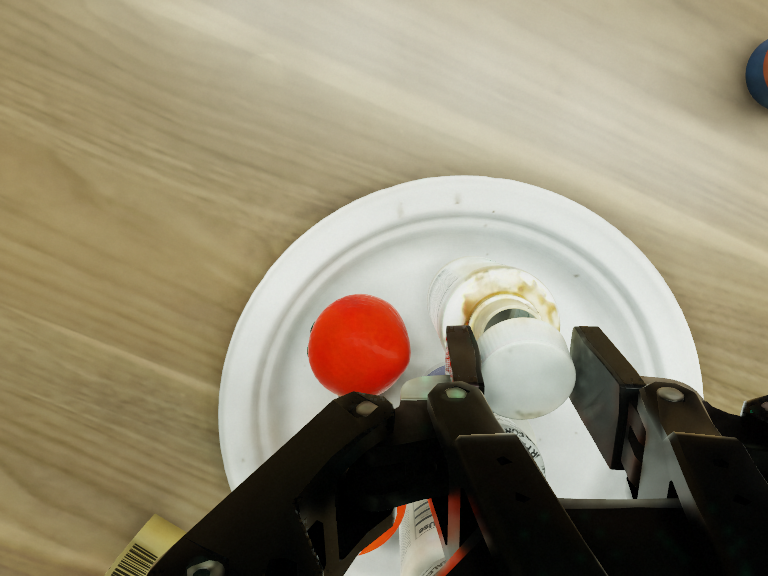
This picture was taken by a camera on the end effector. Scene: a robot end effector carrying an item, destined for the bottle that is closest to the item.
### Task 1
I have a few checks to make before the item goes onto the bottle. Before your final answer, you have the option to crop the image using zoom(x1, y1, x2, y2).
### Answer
zoom(410, 250, 610, 450)
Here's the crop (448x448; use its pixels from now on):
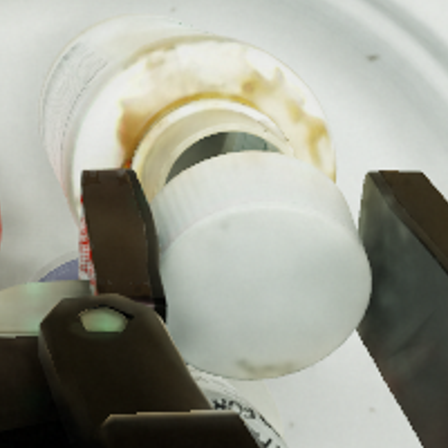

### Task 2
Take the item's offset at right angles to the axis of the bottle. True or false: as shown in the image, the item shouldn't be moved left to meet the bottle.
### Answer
True

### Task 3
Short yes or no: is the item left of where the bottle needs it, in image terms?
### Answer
Yes

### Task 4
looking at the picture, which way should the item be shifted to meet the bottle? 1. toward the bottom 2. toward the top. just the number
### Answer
2

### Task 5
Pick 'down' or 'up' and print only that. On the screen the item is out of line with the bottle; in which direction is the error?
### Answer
down

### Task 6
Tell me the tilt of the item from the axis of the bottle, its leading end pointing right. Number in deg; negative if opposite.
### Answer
0

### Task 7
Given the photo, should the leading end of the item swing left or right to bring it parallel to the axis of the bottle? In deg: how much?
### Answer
0°

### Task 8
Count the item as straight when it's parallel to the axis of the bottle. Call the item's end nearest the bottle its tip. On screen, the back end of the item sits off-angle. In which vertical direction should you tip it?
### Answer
Up

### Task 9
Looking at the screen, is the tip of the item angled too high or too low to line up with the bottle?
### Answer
Too high
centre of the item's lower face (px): (243, 241)
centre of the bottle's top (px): (231, 198)
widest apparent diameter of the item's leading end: 219 px
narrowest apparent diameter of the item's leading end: 174 px
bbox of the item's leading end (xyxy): [134, 149, 351, 326]
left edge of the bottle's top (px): (154, 198)
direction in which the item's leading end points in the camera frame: [0.01, -0.49, 0.87]
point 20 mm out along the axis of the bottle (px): (264, 230)
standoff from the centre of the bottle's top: 21 mm
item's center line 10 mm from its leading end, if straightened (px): (261, 260)
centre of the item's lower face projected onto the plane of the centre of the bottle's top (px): (211, 206)
